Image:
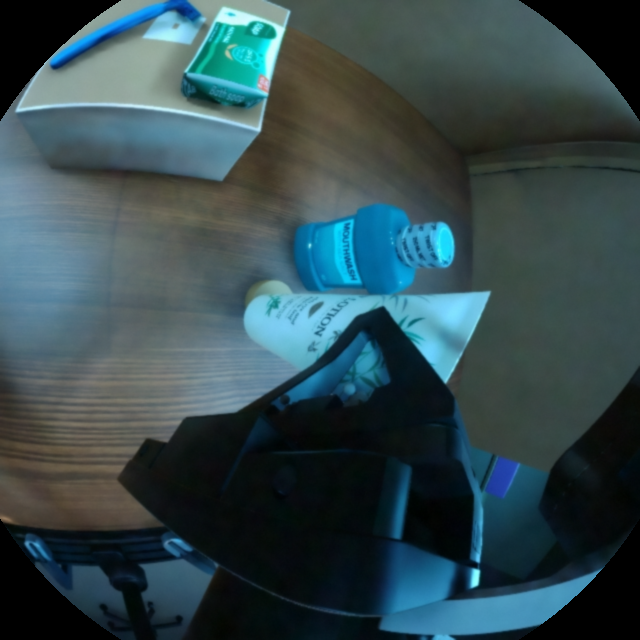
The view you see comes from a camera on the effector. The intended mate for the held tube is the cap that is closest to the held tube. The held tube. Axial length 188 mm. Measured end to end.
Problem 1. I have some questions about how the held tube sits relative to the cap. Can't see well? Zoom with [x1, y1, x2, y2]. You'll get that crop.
[220, 190, 460, 430]
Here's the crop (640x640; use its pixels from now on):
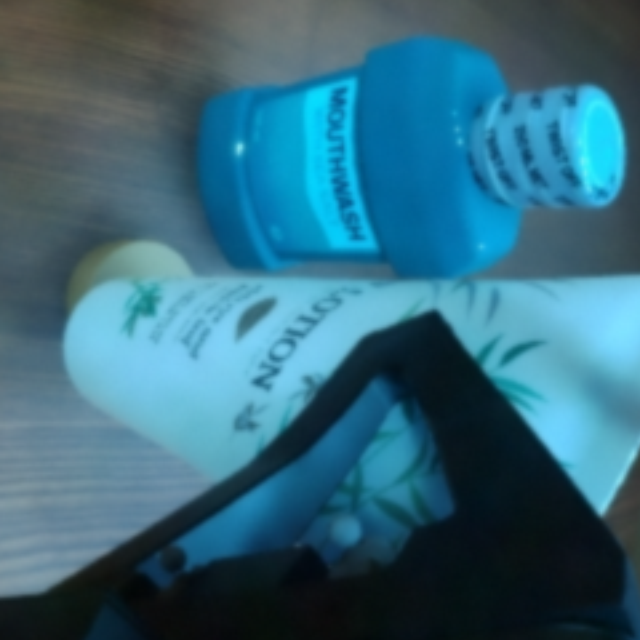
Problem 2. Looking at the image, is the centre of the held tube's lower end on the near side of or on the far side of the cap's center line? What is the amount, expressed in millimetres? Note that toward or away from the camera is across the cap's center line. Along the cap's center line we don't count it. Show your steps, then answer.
Leading end at [127, 345], cap at [145, 303]
Gap along the axis ≈ 7.5 mm
Pushed straight on, it lands at [118, 343]
Its miss has a component of 19.1 px to the near side
Scale that way ≈ 2.44 px/mm
Offset = 19.1 / 2.44 = 7.8 mm
Final answer: near side, 7.8 mm
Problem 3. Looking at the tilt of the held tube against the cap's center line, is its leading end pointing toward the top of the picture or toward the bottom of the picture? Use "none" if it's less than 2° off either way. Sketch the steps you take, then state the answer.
Leading end at [127, 345]
50 mm back along its center line: [190, 358]
If it were straight, that would be at [199, 364]
The difference has a component of 4.6 px toward the top of the picture
At about 3.42 px/mm, that's 4.6 / 3.42 = 1.3 mm
Its back end leans asin(1.3 / 50) = 1° that way, so its leading end points toward the bottom of the picture
Final answer: none
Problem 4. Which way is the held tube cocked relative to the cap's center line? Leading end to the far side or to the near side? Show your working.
Leading end at [127, 345]
50 mm back along its center line: [190, 358]
If it were straight, that would be at [199, 364]
The difference has a component of 9.8 px to the near side
At about 2.91 px/mm, that's 9.8 / 2.91 = 3.4 mm
Its back end leans asin(3.4 / 50) = 4° that way, so its leading end points to the far side
Final answer: far side
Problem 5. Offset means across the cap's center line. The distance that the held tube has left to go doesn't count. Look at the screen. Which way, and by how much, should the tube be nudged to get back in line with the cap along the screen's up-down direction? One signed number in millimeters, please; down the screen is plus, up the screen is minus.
-16.3 mm
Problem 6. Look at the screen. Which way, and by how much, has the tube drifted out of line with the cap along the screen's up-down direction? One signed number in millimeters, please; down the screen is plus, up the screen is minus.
+16.3 mm
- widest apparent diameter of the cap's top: 127 px
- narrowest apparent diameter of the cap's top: 113 px
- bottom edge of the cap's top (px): [133, 366]
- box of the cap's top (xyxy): [86, 239, 200, 366]
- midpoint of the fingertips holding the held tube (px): [437, 395]
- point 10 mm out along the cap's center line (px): [158, 305]
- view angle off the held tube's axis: 22°
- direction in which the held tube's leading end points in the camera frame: [-0.54, -0.08, 0.84]
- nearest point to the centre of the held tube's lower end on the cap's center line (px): [154, 304]
